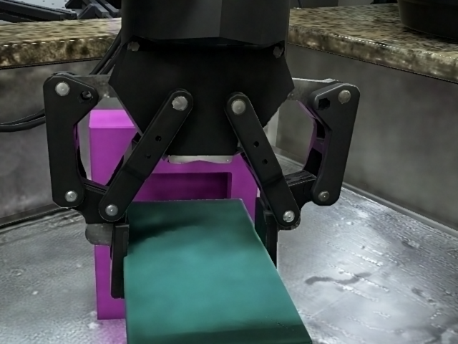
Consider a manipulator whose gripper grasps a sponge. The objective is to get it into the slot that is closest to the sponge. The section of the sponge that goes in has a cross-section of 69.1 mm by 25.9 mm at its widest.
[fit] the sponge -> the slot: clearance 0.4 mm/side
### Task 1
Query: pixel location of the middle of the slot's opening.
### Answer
[176, 192]

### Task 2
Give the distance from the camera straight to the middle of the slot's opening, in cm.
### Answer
34.3 cm

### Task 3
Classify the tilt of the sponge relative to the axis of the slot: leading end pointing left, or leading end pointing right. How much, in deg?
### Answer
0 deg

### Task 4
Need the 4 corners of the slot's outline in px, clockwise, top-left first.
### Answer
[118, 173], [232, 171], [230, 209], [119, 213]

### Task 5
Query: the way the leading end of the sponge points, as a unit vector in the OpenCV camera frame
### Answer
[-0.19, -0.38, 0.90]

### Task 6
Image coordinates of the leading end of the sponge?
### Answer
[182, 218]

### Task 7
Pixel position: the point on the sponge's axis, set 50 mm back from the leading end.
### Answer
[193, 265]

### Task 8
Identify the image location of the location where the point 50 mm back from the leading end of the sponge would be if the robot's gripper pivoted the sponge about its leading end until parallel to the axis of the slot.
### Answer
[194, 266]

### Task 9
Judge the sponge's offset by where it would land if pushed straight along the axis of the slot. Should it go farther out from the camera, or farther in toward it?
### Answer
Farther in toward the camera, 5.2 mm.

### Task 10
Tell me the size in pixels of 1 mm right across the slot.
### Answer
1.6

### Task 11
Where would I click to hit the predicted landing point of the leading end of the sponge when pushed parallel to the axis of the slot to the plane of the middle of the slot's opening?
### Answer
[178, 199]
